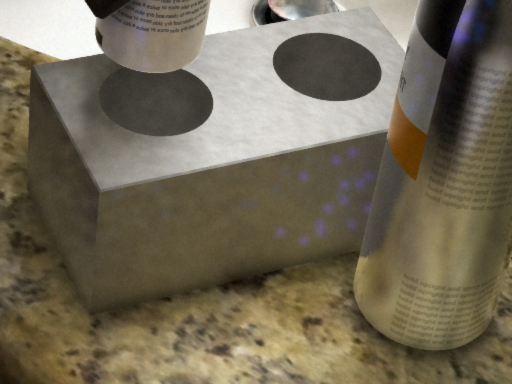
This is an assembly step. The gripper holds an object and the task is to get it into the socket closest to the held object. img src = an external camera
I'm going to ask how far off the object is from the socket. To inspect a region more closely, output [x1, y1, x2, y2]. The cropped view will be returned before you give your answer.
[50, 0, 320, 270]
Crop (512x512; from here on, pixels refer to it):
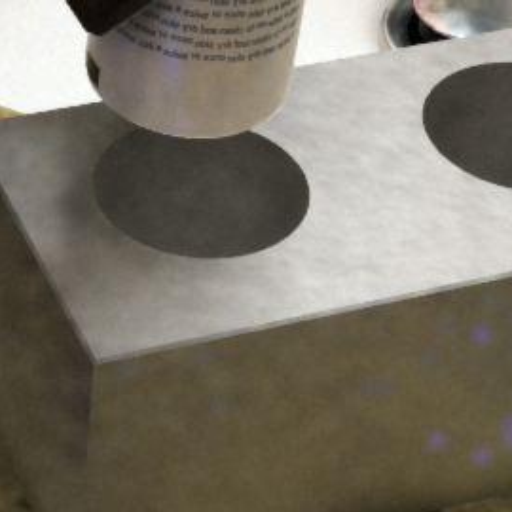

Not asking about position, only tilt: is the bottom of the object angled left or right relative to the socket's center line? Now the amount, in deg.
2° left

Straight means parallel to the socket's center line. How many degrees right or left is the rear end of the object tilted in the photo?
2° right.

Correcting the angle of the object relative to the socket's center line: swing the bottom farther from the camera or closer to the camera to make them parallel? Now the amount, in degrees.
2° farther

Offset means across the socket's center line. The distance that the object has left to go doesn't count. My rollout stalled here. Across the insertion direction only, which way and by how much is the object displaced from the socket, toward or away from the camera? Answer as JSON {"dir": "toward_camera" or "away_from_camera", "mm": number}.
{"dir": "away_from_camera", "mm": 4}

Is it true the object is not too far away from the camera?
No

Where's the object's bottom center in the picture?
(185, 85)

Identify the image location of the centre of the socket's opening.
(201, 187)

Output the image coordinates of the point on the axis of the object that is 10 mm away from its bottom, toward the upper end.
(192, 40)

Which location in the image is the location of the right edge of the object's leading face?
(282, 98)

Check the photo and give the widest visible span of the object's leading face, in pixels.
194

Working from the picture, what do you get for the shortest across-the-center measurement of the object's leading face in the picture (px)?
112

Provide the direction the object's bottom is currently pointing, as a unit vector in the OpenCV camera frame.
[-0.16, 0.75, 0.64]

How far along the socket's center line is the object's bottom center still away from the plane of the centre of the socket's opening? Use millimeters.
20 mm

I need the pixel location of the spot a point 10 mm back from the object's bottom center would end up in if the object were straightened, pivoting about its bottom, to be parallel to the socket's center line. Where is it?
(189, 41)
